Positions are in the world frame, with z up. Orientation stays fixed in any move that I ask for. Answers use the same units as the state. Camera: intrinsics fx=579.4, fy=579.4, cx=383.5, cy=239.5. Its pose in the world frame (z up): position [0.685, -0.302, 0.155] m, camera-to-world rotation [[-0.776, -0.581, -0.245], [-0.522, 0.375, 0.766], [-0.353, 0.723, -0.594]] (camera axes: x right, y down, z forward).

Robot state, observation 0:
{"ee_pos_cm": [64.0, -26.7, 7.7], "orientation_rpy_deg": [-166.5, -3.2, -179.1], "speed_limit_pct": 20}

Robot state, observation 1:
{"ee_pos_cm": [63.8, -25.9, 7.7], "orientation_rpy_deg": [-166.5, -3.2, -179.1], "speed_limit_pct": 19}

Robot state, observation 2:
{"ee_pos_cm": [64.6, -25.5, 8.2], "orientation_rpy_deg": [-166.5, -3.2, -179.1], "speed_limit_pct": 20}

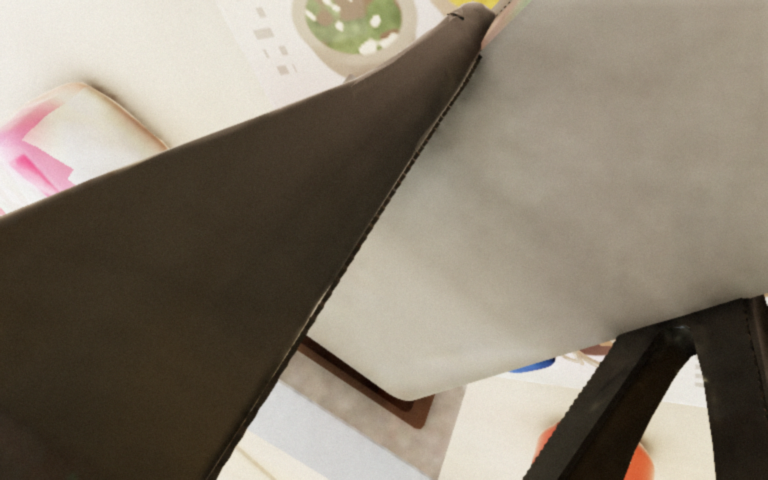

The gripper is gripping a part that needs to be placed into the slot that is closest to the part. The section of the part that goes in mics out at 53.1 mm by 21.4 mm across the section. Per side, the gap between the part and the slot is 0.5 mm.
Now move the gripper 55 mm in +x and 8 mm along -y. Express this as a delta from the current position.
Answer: [5.5, -0.8, 0.0]
